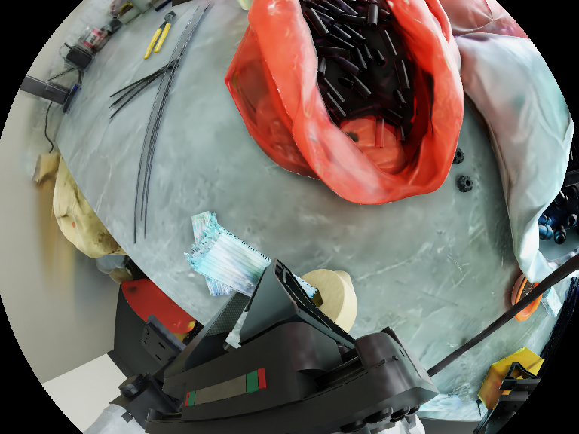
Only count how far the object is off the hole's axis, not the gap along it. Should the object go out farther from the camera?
No
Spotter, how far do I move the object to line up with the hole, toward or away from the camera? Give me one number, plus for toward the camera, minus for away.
+4.3 mm
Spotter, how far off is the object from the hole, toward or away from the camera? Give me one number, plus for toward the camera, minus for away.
-4.3 mm
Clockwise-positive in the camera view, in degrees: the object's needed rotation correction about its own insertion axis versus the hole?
21°
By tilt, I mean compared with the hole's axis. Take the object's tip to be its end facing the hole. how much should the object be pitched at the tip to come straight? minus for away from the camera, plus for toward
+13°
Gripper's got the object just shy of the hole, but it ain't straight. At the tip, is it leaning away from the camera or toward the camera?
Away
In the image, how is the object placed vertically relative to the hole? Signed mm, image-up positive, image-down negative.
+1.9 mm
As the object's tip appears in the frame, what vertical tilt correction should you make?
Tip tilted down
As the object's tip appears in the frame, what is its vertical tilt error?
Tip tilted up
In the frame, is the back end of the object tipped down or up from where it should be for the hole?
down
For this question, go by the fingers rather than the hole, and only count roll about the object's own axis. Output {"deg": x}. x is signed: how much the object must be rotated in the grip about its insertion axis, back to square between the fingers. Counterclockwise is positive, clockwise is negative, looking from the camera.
{"deg": -23}
